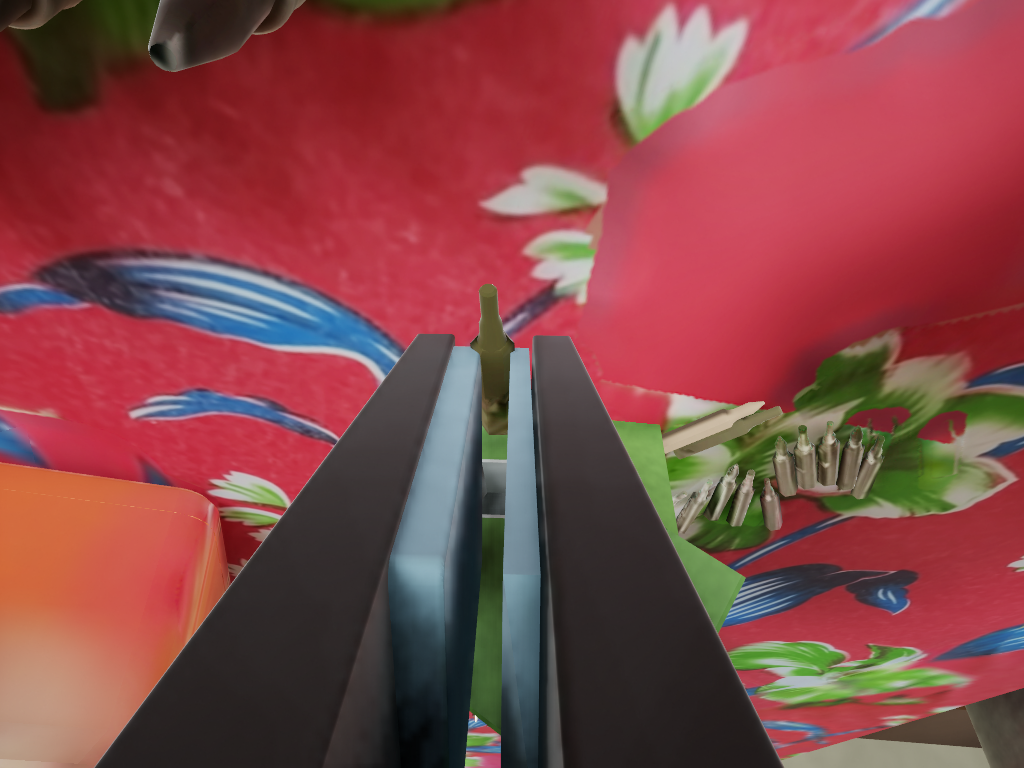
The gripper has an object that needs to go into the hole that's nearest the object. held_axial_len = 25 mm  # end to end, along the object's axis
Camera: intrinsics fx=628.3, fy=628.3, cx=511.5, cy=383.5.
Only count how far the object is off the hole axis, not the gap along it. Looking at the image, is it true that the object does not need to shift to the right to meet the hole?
Yes

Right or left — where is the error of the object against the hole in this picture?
Right

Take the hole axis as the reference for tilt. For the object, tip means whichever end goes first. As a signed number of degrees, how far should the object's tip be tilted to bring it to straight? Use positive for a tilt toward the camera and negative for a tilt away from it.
-8°

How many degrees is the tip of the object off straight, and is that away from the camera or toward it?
8°, toward the camera

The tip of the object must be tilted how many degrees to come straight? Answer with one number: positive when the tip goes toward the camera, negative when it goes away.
-8°

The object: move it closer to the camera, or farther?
Closer
